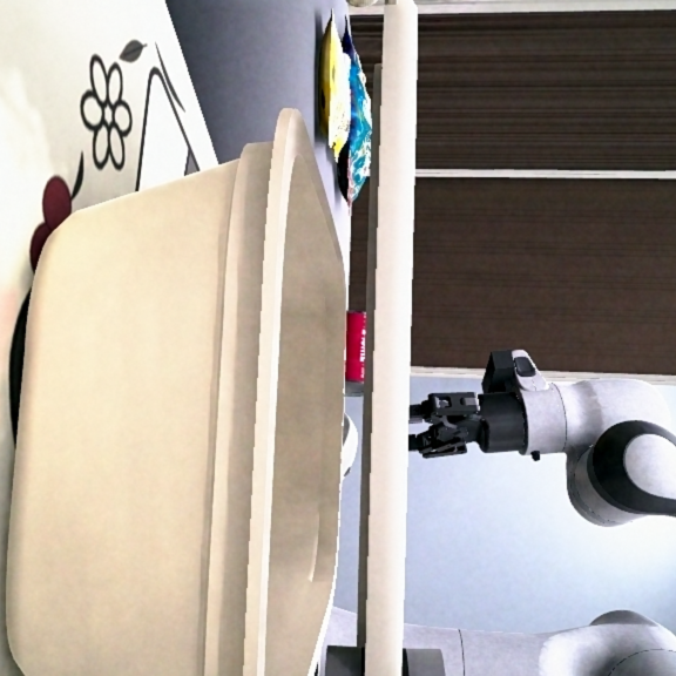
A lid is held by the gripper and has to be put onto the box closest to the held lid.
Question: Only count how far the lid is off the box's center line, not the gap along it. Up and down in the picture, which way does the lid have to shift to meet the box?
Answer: Down
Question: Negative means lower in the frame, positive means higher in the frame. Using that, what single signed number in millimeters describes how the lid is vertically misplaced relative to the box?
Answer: +18.9 mm
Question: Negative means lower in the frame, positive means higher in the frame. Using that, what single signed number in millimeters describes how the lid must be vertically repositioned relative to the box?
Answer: -18.9 mm
